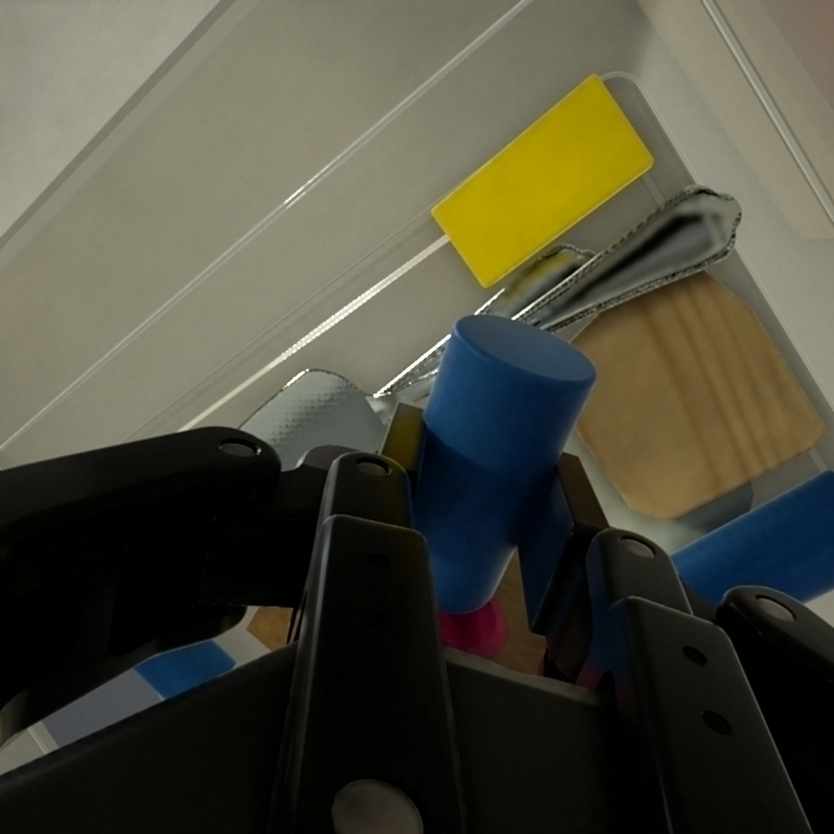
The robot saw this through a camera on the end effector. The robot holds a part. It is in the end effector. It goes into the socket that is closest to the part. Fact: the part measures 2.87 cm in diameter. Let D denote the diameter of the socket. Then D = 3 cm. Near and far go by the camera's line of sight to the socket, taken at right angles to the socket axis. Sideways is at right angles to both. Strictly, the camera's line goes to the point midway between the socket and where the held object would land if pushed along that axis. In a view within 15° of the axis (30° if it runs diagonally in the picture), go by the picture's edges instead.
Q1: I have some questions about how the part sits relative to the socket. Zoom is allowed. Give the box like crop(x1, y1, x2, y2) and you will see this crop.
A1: crop(250, 220, 720, 690)
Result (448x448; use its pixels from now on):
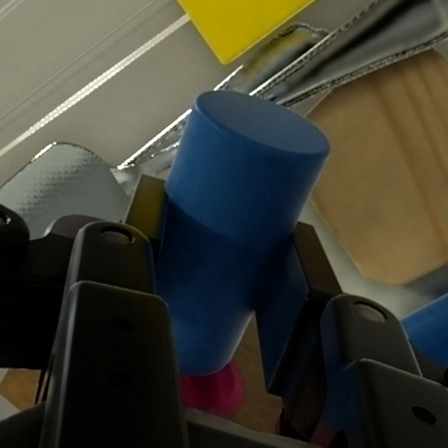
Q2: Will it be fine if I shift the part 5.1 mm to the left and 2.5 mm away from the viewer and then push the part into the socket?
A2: No. That move goes the wrong way. Tilt the part's tail end 10 degrees to the right and 9 degrees away from the viewer, pivoting on its leading end. Shift the part 5.1 mm to the right and 2.5 mm away from the viewer. Then slide it straight in.
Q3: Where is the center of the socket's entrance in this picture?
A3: (183, 357)
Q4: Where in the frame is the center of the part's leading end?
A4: (176, 331)
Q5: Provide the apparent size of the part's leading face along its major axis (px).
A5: 120 px
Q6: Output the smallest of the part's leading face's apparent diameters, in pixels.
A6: 77 px
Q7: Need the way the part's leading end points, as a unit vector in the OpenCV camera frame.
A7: [-0.29, 0.84, 0.46]
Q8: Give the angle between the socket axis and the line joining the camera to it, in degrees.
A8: 58 degrees
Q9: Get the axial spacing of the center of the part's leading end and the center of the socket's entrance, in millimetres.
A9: 5.9 mm
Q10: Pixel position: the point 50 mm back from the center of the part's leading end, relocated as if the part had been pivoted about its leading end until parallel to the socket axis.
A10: (297, 166)
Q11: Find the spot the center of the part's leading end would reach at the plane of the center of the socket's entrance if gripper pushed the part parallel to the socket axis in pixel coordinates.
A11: (164, 348)
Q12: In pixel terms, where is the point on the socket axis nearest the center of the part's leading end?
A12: (196, 340)
